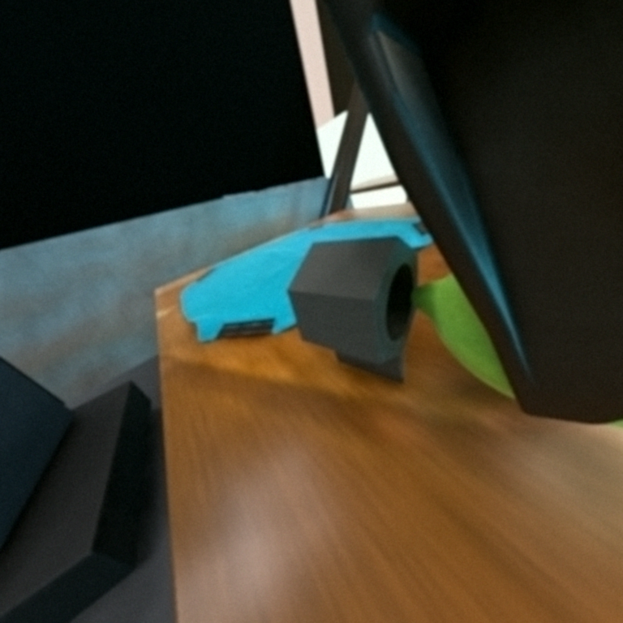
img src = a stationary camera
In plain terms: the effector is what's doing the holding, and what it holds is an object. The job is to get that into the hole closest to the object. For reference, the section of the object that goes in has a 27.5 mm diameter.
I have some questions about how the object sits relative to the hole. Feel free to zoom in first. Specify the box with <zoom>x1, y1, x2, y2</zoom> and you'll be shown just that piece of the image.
<zoom>290, 210, 480, 400</zoom>
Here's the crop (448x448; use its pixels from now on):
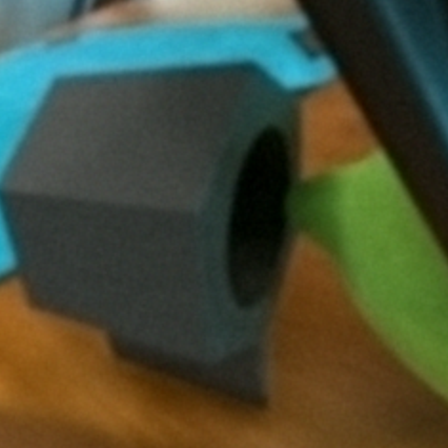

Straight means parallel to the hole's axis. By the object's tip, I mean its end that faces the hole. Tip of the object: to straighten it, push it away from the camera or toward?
Away

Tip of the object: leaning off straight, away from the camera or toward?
Toward

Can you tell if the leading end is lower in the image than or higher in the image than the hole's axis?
higher

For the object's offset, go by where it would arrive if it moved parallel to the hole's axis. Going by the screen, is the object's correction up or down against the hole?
The correction is down on the screen.

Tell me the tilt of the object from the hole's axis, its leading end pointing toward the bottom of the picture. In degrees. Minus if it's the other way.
-7

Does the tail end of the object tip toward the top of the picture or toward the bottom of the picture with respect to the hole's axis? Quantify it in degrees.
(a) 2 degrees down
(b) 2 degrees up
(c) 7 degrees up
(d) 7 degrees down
d

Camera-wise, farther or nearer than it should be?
Farther

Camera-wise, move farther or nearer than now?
Nearer

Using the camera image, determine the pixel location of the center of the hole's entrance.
(262, 219)

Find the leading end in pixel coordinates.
(285, 198)

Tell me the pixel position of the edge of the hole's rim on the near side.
(228, 217)

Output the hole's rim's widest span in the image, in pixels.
188

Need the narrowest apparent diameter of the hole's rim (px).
60

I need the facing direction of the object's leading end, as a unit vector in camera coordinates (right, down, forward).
[-0.81, -0.26, 0.53]

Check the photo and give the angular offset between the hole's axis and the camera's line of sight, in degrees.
73

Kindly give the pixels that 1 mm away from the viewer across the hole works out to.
2.1

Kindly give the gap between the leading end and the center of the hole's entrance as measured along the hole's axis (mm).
1.5

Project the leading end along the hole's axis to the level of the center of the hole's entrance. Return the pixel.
(276, 197)
